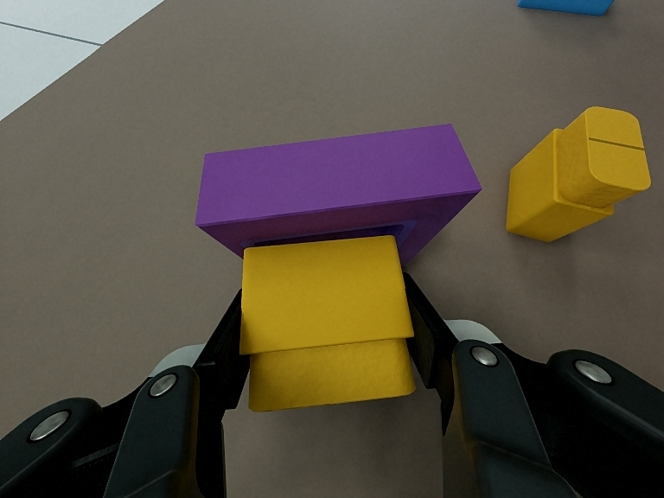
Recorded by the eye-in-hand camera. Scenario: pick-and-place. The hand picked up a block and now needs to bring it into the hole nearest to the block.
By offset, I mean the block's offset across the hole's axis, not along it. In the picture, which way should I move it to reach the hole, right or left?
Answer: right
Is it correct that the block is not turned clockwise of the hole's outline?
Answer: No
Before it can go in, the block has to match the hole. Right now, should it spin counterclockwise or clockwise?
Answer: counterclockwise
